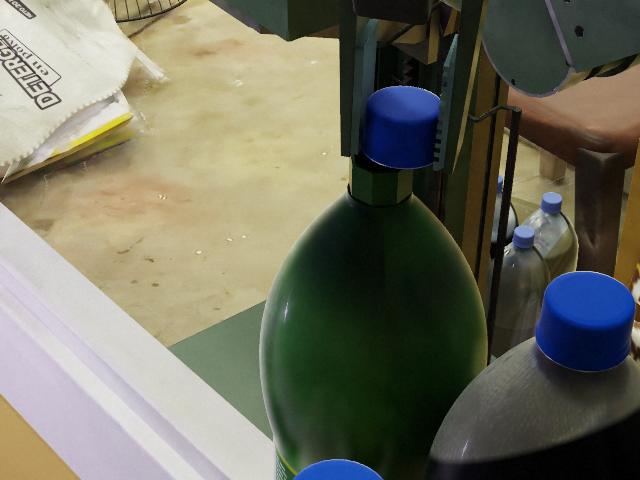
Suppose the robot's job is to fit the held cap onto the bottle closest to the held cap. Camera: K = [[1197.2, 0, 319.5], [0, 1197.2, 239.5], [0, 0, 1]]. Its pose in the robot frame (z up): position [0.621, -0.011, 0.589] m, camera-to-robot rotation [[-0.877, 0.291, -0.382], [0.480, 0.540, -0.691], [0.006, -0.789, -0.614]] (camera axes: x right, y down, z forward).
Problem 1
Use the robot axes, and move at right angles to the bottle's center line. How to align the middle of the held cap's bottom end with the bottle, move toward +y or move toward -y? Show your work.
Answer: Move to the right ≈ -7.7 mm, along [-0.84, 0.55, 0.00]
Move further from the camera ≈ 1.8 mm, along [-0.55, -0.84, 0.00]
y: -7.7 × 0.55 + 1.8 × -0.84 = -5.7 mm
=> -y
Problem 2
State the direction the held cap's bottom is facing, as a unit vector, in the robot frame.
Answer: [0.03, 0.00, -1.00]
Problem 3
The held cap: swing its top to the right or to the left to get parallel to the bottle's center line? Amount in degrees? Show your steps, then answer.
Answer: Bottom at (402, 146)
10 mm back along its center line: (404, 123)
If it were straight, that would be at (403, 123)
The difference has a component of 0.6 px to the right
At about 2.69 px/mm, that's 0.6 / 2.69 = 0.2 mm
Its top leans asin(0.2 / 10) = 1° that way, so its bottom points to the left
=> left, 1°
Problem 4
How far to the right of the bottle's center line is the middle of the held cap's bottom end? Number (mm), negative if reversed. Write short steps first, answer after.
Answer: Bottom at (402, 146), bottle at (381, 155)
Gap along the axis ≈ 5.9 mm
Pushed straight on, it lands at (401, 158)
Its miss has a component of 20.3 px to the right
Scale that way ≈ 2.62 px/mm
Offset = 20.3 / 2.62 = 7.7 mm
=> 7.7
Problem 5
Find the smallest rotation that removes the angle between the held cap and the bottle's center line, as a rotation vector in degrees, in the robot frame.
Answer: [0, 2, 0]
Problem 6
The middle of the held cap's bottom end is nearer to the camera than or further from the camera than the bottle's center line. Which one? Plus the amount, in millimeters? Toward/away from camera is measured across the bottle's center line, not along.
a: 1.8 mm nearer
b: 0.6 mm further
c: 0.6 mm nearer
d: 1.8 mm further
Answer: a
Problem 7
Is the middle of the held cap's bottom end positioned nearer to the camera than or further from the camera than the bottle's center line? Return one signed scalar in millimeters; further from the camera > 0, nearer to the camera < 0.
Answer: -1.8
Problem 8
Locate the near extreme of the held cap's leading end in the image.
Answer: (401, 169)
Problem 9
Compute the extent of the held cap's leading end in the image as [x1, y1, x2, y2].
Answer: [360, 124, 443, 169]
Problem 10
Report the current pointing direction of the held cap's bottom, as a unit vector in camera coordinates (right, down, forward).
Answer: [-0.03, 0.80, 0.60]
